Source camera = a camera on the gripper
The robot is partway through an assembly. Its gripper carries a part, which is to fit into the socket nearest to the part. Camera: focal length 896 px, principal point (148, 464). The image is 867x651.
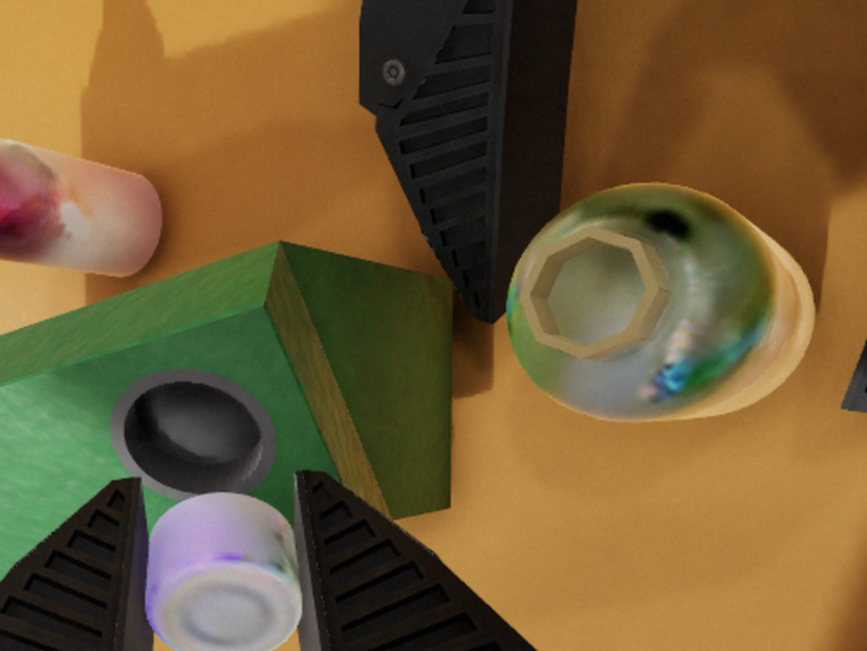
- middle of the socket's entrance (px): (191, 440)
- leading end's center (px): (221, 543)
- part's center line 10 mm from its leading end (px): (222, 589)
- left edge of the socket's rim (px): (124, 423)
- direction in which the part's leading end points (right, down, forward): [0.05, -0.62, 0.78]
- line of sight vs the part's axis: 44°
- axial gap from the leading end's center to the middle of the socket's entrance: 25.7 mm
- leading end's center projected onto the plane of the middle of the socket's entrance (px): (243, 444)
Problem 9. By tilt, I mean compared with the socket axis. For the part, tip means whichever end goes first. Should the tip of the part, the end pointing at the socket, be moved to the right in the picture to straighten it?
Yes
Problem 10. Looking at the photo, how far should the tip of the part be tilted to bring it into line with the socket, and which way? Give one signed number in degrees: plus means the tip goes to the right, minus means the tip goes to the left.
9°
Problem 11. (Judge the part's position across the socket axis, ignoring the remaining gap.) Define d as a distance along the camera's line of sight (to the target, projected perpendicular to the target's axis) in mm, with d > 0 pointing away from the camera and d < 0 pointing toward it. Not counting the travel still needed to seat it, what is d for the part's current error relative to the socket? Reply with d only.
-2.0
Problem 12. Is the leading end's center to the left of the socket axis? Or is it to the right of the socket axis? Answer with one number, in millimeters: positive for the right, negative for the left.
9.2
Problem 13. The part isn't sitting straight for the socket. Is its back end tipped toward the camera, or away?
Toward
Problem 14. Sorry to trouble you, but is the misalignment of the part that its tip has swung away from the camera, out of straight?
Yes
